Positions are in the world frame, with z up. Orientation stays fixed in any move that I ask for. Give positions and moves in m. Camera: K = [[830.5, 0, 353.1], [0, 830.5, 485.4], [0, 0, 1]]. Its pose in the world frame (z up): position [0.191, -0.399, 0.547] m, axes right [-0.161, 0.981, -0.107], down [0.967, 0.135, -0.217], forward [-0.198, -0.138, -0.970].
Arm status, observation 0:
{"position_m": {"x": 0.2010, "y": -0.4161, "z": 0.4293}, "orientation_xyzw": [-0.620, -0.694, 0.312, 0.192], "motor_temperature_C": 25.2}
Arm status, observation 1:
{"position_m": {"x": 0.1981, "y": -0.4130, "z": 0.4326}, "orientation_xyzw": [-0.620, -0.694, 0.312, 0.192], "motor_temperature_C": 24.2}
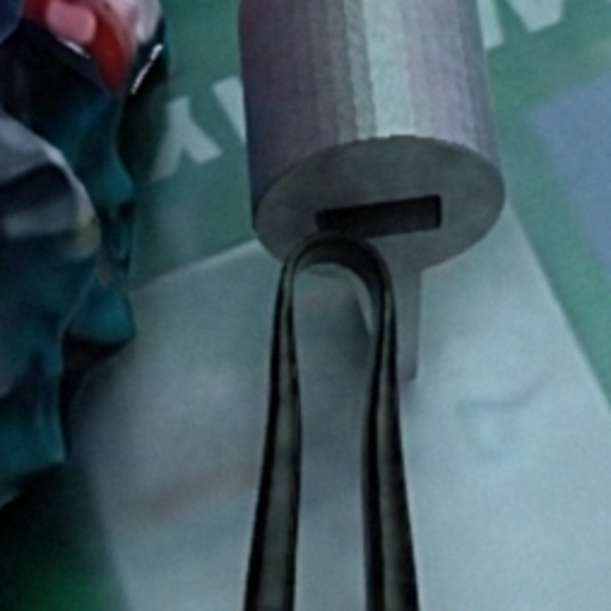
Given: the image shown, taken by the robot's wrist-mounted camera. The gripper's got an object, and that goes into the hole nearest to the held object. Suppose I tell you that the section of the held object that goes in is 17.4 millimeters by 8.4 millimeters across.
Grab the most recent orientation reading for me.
[-0.620, -0.694, 0.312, 0.192]
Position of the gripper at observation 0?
{"x": 0.2010, "y": -0.4161, "z": 0.4293}
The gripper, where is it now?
{"x": 0.1981, "y": -0.4130, "z": 0.4326}
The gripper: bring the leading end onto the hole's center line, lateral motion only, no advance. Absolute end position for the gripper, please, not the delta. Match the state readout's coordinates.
{"x": 0.1963, "y": -0.4061, "z": 0.4337}
